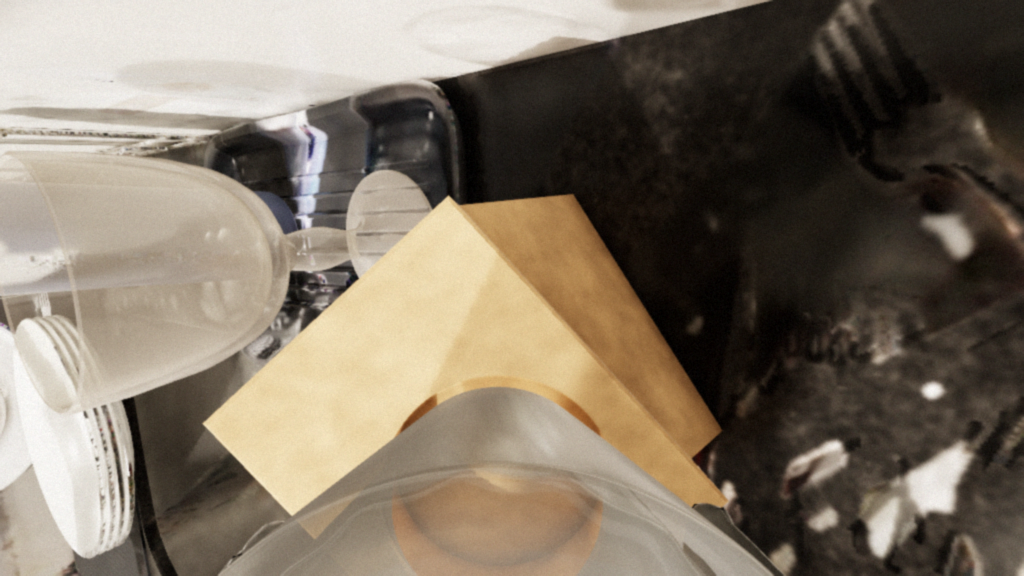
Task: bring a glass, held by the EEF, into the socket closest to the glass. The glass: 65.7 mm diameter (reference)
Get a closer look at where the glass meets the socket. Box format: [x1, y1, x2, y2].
[210, 136, 650, 576]
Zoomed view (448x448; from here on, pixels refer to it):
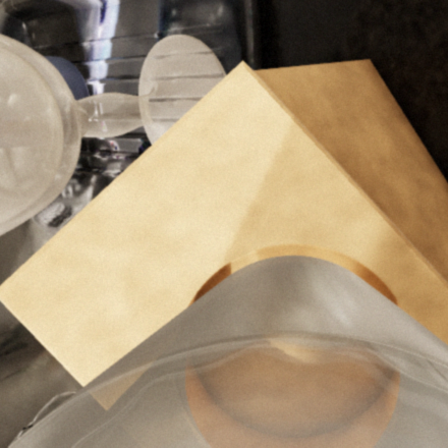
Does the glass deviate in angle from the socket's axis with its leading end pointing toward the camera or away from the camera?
Away
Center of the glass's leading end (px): (292, 370)
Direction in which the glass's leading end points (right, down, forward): [-0.02, 0.13, 0.99]
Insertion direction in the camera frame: [-0.01, -0.06, 1.00]
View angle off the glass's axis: 11.3°
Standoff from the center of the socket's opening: 6.1 mm
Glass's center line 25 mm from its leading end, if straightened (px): (291, 410)
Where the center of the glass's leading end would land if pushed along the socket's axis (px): (293, 362)
